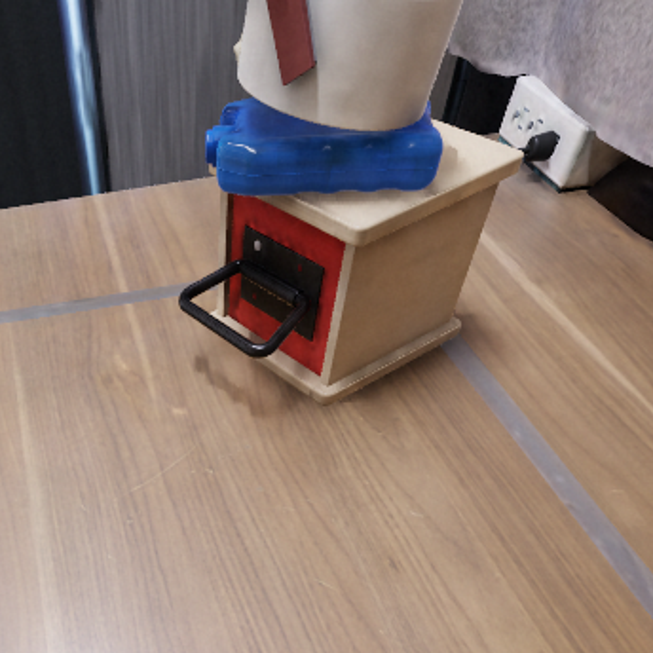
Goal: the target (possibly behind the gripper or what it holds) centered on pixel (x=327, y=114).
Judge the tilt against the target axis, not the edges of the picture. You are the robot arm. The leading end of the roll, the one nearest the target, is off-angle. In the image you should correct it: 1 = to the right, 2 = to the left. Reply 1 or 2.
1
